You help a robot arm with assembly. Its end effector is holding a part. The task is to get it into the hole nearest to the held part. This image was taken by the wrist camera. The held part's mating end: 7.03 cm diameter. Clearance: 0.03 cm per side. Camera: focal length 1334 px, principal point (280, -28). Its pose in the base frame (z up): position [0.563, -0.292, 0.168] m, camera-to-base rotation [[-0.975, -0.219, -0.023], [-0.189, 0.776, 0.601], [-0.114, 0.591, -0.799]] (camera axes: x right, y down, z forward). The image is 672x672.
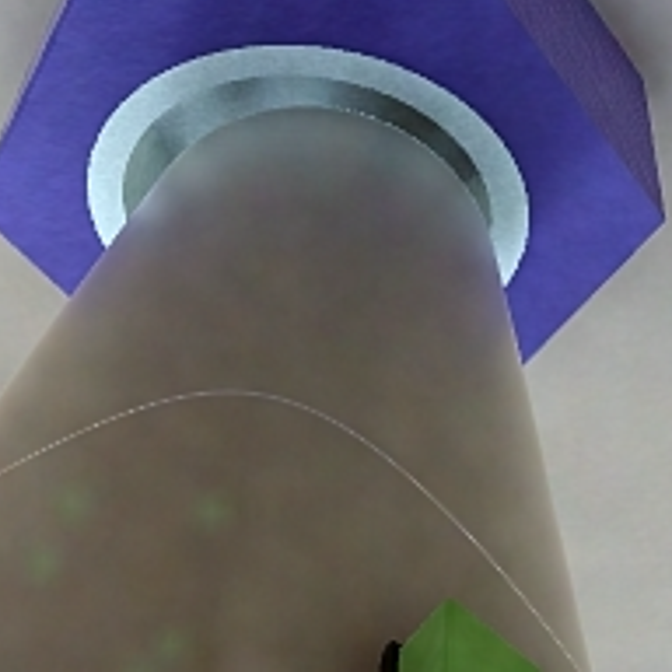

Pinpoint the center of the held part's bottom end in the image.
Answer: (313, 272)

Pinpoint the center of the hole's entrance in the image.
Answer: (304, 215)

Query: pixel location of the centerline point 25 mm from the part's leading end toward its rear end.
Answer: (299, 342)

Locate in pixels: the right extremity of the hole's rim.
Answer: (489, 241)

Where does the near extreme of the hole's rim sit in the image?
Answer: (321, 77)

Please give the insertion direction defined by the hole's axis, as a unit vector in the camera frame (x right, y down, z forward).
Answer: [0.11, -0.59, 0.80]

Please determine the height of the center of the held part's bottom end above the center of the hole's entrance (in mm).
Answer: 13

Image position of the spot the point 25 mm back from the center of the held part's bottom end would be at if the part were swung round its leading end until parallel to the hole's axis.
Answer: (300, 386)

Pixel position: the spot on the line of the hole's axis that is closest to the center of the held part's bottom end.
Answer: (297, 269)

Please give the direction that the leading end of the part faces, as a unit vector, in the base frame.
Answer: [-0.09, 0.36, -0.93]

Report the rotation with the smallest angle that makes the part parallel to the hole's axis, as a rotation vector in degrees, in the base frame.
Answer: [-21, -5, 0]

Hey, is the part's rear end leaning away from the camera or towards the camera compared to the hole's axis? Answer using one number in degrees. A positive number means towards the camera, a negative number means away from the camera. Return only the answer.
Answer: 21.6

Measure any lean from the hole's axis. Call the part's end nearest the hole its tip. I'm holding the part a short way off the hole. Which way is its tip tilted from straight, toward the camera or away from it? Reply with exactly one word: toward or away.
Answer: away

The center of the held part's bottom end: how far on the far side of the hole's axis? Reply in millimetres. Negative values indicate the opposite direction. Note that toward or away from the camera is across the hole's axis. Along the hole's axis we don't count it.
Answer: 0

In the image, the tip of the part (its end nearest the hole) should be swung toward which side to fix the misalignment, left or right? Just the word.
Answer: left

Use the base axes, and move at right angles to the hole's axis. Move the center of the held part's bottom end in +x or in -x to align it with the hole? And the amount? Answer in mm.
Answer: 3 mm +x

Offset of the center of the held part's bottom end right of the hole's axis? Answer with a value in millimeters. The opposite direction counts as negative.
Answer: 3

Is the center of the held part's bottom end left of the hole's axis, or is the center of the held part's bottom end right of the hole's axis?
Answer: right

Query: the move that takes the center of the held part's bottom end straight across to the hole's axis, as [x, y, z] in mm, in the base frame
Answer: [3.1, 0.2, 0.0]

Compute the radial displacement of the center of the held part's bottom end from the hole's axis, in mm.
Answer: 3
